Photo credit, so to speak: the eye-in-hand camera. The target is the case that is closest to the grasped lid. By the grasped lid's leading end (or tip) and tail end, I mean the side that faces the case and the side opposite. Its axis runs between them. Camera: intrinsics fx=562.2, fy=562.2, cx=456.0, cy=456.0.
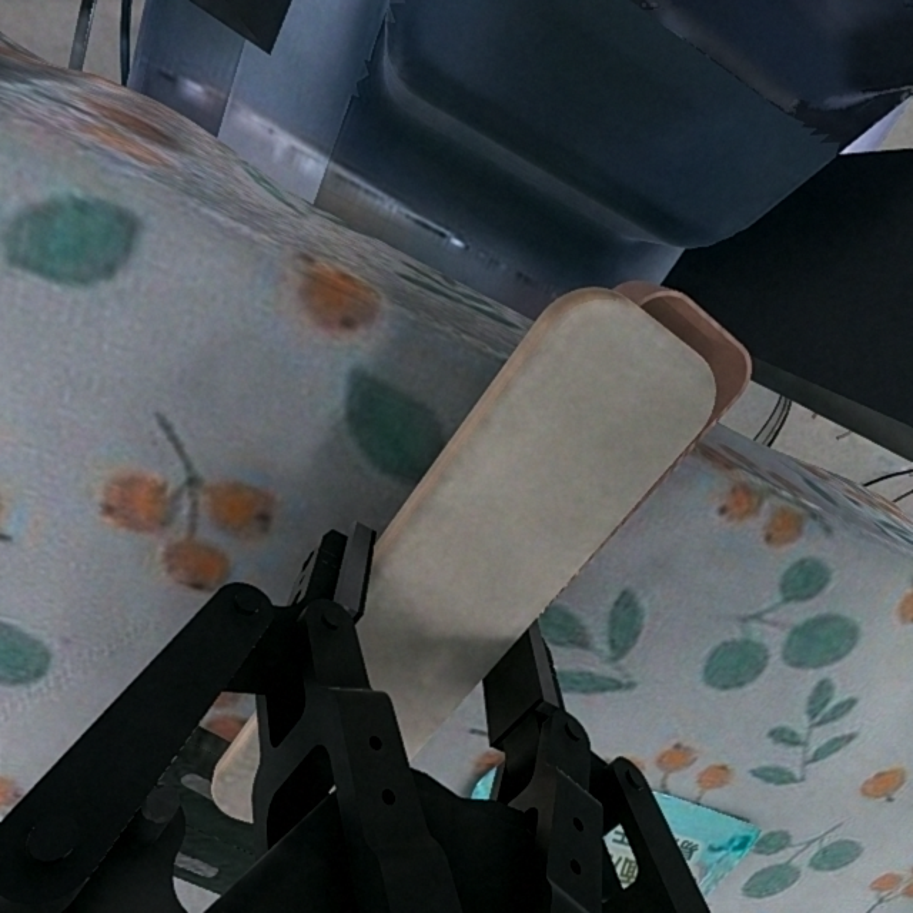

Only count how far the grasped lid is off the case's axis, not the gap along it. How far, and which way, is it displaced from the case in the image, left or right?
23 mm left
